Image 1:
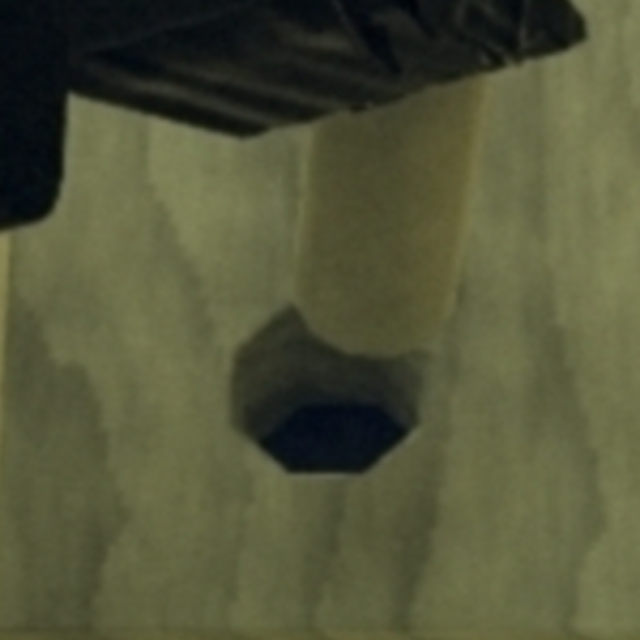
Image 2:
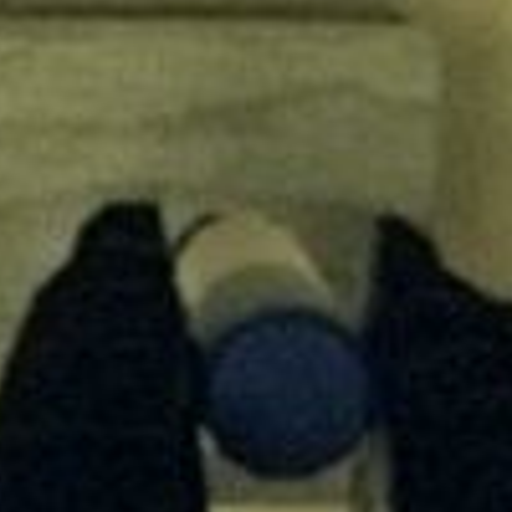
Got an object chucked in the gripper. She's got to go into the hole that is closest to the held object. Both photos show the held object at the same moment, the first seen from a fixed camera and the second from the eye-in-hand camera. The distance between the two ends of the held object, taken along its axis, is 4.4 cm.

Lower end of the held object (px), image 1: [373, 288]
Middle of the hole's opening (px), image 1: [328, 387]
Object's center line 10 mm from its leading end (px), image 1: [387, 190]
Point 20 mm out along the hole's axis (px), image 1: [310, 203]
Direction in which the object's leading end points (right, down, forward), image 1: [-0.08, 0.50, 0.87]
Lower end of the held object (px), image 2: [241, 277]
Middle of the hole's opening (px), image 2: [232, 280]
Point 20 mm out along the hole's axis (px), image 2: [253, 356]
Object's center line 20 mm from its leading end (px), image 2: [258, 321]
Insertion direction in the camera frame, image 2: [-0.03, -0.26, 0.96]
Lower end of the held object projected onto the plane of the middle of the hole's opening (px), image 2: [231, 242]
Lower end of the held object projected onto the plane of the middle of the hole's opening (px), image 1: [381, 384]

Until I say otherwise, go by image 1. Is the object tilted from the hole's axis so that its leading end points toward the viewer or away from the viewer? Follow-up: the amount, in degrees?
1 degree toward

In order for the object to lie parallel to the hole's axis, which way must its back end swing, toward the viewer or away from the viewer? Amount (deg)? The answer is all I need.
1 degree toward

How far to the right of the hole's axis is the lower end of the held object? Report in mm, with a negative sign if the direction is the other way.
3

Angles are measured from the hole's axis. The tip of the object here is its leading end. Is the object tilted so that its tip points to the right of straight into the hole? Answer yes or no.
no

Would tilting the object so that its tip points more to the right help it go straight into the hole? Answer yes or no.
yes

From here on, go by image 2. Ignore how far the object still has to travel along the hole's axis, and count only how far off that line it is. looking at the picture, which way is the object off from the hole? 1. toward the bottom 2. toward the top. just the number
2

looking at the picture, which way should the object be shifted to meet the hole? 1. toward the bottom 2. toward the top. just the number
1
